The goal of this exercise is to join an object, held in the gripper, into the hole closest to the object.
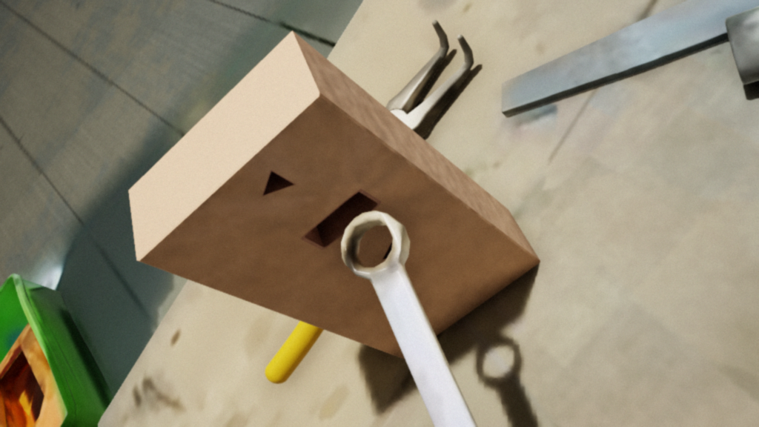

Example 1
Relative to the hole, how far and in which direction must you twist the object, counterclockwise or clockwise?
Twist it 7° counterclockwise.

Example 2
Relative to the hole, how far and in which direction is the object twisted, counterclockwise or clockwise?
It's twisted 7° clockwise.

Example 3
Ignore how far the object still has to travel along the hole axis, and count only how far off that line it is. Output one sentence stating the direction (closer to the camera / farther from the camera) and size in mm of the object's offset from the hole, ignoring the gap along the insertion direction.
The object is 2.2 mm closer to the camera.

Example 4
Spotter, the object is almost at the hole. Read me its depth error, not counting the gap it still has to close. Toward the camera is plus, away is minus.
+2.2 mm

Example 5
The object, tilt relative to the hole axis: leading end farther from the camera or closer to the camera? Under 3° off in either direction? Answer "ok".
Closer

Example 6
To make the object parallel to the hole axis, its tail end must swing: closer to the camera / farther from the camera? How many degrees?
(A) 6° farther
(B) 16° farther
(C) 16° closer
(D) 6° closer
C

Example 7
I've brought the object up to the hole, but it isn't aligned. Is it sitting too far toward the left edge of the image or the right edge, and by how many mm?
The right edge, 5.4 mm

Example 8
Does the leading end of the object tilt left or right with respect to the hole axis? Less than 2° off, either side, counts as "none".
none
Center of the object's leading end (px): x=363, y=217
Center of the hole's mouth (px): x=341, y=220
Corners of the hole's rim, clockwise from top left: x=303, y=237, x=358, y=190, x=379, y=204, x=325, y=248
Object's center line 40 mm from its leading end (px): x=429, y=364
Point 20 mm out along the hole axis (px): x=365, y=280
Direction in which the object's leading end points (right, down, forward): [-0.39, -0.84, 0.38]
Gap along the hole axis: 3.6 mm
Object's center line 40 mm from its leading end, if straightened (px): x=419, y=351
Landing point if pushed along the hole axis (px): x=358, y=207
